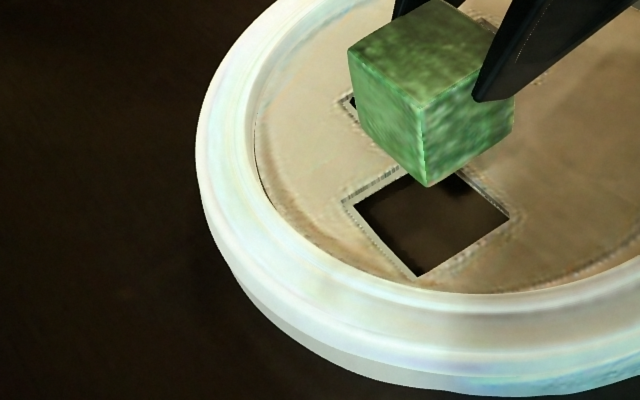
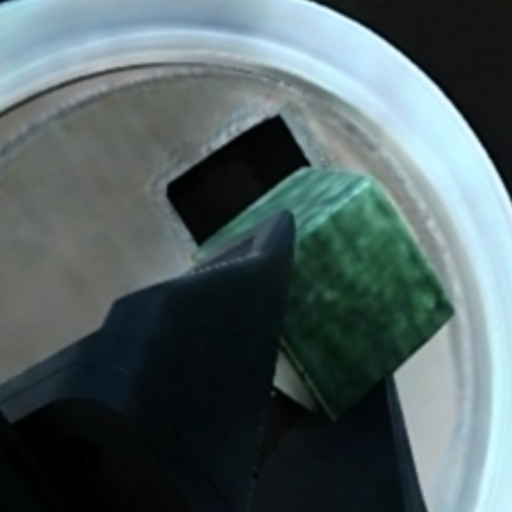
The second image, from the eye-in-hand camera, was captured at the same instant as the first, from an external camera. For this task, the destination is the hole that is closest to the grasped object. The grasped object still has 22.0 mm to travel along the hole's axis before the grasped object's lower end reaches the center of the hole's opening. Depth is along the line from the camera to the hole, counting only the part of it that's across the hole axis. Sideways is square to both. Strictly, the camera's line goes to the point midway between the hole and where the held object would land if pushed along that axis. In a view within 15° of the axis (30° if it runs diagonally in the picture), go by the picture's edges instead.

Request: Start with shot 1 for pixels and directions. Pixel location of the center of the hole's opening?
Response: (423, 209)
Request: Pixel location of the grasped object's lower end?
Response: (435, 131)
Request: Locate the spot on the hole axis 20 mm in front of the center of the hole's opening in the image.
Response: (417, 162)
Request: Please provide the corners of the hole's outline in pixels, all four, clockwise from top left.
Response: (337, 202), (431, 144), (514, 216), (413, 284)
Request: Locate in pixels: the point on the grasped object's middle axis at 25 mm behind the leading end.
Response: (429, 61)
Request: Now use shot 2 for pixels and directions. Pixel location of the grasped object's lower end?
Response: (285, 271)
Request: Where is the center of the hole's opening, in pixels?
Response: (269, 211)
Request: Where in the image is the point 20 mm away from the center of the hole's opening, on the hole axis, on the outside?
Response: (307, 223)
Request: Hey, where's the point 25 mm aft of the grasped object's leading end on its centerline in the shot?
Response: (343, 293)
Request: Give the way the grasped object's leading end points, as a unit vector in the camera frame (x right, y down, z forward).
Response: [-0.38, 0.09, 0.92]
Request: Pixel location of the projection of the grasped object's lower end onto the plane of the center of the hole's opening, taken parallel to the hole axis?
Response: (244, 253)
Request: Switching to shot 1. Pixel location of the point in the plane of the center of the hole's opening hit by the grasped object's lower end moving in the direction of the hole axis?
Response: (440, 184)
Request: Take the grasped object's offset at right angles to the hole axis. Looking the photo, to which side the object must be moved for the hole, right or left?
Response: Left
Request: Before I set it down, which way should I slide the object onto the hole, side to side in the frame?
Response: Left
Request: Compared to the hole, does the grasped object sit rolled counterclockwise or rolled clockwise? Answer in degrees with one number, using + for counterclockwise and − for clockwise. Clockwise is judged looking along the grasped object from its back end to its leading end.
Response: +1
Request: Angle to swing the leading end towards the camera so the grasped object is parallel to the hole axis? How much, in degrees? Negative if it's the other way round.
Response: +1
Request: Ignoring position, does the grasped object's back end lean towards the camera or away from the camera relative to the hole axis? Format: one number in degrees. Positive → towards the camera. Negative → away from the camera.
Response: +1
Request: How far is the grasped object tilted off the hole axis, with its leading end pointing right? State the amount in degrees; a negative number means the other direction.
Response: -1
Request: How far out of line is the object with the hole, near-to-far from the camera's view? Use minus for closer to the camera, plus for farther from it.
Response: +8.6 mm
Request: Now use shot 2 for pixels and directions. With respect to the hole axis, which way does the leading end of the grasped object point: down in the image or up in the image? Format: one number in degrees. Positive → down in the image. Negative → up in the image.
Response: +1
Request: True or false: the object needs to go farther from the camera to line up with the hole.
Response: True
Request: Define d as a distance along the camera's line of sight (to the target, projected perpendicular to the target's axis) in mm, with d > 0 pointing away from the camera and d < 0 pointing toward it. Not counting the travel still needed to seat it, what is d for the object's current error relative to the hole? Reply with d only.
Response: -2.2
